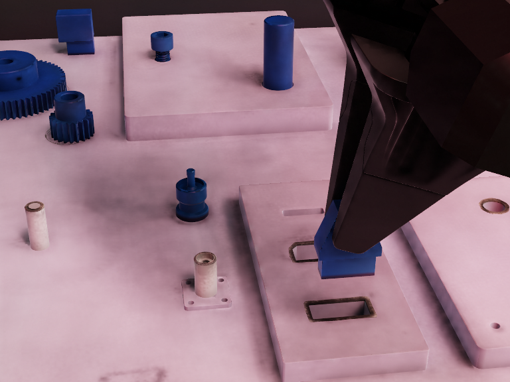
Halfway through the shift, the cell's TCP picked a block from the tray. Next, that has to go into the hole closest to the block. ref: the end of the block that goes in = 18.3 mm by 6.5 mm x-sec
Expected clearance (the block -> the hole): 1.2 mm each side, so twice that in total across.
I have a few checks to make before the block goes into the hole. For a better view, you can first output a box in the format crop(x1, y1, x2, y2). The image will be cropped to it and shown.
crop(280, 220, 400, 340)
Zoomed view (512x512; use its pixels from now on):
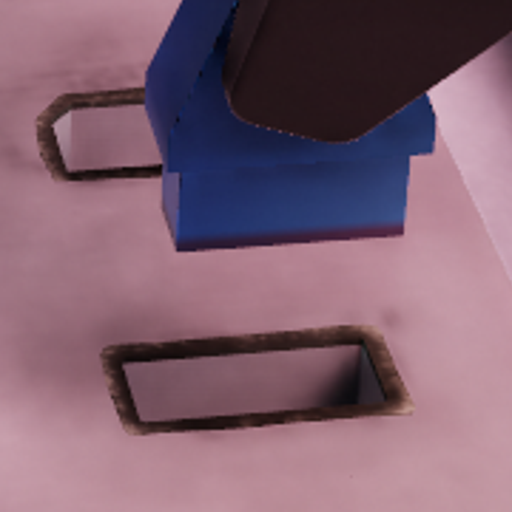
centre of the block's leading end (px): (281, 220)
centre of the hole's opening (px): (253, 379)
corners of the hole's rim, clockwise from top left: (118, 356), (364, 336), (390, 402), (139, 424)
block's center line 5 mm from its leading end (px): (285, 168)
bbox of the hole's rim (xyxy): [118, 336, 390, 424]
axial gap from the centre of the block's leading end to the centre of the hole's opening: 1.74 cm
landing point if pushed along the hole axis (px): (269, 392)
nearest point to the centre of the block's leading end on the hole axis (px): (265, 207)

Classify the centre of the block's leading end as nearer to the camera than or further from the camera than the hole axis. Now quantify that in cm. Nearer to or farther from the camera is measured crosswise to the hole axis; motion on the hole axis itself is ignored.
nearer, 0.16 cm

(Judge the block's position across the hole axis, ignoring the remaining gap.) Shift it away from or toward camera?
Away

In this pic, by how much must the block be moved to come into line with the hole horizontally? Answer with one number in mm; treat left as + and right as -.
+1.4 mm

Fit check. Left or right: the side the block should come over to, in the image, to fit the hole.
Left
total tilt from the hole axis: 0°
